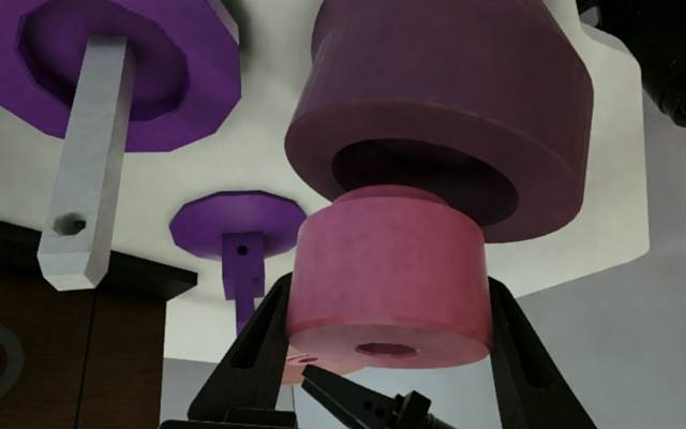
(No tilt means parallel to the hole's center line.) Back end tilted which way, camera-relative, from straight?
Toward the camera.
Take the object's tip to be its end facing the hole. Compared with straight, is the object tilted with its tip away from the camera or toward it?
It's tilted with its tip away from the camera.
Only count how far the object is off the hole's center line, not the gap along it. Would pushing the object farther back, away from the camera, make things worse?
Yes
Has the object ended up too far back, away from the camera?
Yes
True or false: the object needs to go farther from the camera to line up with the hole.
False
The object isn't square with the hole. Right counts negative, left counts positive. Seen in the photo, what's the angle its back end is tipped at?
-12°
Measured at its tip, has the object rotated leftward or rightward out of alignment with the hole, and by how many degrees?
Leftward, 12°
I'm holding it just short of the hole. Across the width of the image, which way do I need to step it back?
To the right.
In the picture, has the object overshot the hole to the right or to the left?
It has overshot to the left.
